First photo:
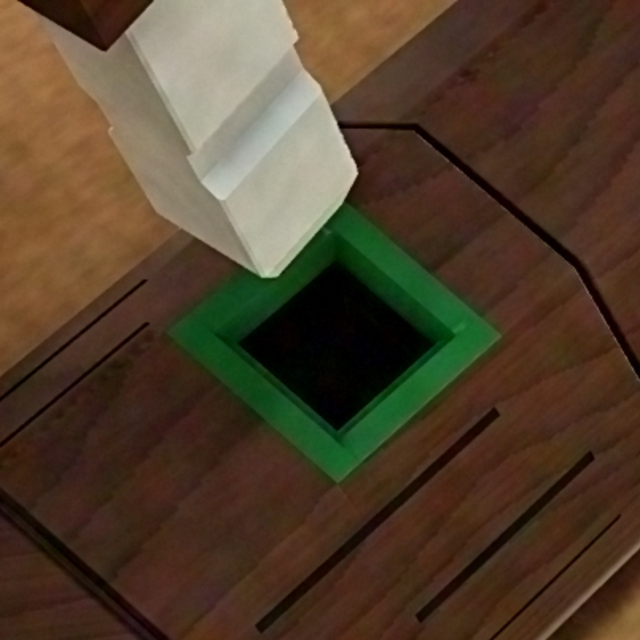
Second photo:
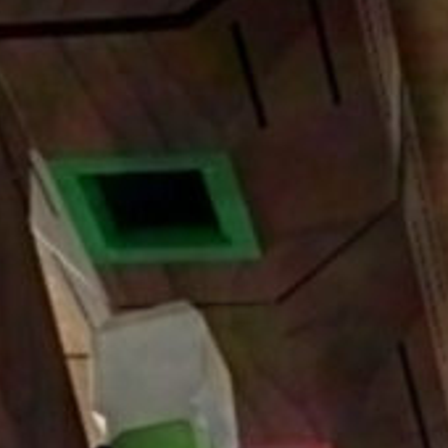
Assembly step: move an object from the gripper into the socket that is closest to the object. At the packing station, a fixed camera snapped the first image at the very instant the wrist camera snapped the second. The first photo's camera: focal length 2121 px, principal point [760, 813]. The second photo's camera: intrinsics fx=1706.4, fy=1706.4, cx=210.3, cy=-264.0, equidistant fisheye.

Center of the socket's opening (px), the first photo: [335, 334]
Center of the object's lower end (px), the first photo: [270, 217]
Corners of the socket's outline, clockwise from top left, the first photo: [221, 332], [334, 238], [447, 336], [336, 433]
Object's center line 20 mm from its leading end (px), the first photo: [183, 51]
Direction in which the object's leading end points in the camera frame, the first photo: [0.10, 0.34, 0.94]
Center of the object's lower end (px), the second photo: [158, 332]
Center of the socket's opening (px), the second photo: [155, 210]
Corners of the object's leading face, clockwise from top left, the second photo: [97, 314], [189, 292], [216, 348], [127, 370]
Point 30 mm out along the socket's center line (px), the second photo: [122, 441]
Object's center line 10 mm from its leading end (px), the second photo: [164, 405]
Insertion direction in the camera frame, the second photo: [0.09, -0.64, 0.77]
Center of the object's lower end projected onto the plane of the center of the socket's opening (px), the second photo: [176, 194]
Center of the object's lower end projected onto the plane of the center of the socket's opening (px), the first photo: [284, 333]
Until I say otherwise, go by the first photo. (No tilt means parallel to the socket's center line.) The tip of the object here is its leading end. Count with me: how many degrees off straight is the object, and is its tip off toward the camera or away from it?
4 degrees, toward the camera.
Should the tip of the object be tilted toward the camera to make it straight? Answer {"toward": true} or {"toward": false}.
{"toward": false}
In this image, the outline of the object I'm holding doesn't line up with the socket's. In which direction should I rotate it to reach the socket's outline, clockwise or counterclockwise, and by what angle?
Clockwise, 5°.
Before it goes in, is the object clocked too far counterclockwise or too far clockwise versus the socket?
counterclockwise
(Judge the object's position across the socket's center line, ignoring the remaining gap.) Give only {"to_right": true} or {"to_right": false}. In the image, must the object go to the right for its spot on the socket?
{"to_right": true}
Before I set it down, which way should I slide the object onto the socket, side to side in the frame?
Right
